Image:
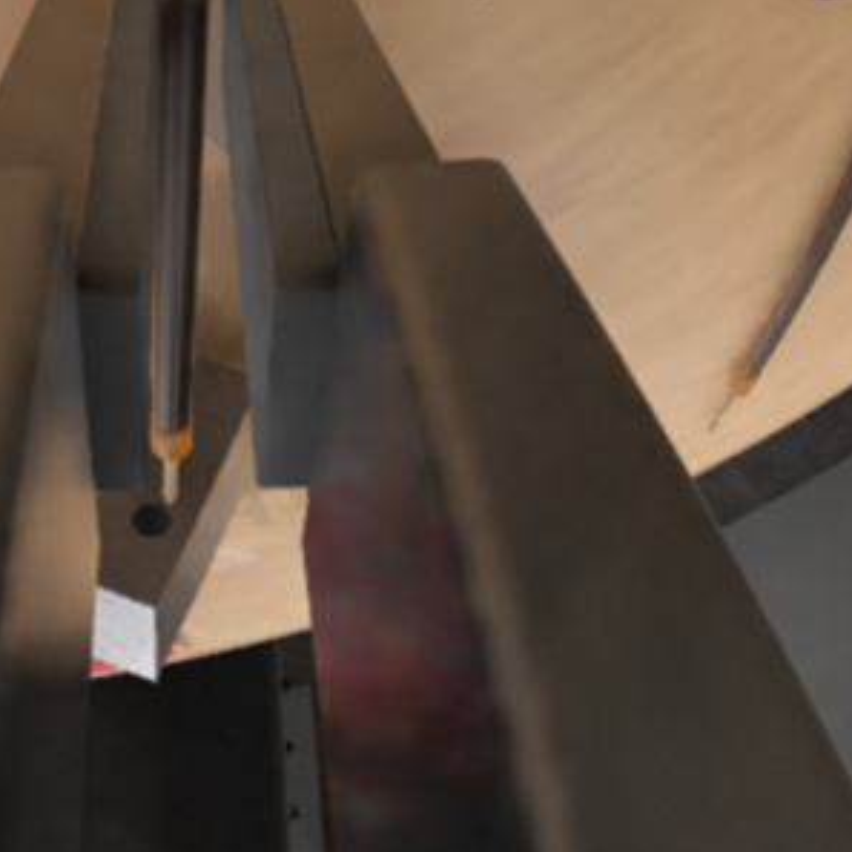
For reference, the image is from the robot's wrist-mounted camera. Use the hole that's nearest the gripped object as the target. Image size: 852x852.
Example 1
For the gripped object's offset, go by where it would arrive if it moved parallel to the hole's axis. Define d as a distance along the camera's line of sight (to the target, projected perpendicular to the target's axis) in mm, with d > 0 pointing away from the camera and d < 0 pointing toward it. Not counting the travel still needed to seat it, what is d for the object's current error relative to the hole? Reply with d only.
3.0

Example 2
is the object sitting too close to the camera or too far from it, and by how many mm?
too far from the camera, 3.0 mm

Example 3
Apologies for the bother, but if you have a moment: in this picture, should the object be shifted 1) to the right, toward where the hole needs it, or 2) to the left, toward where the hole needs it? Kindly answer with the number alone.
2

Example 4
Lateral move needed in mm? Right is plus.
-3.1 mm

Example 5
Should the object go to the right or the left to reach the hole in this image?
The left
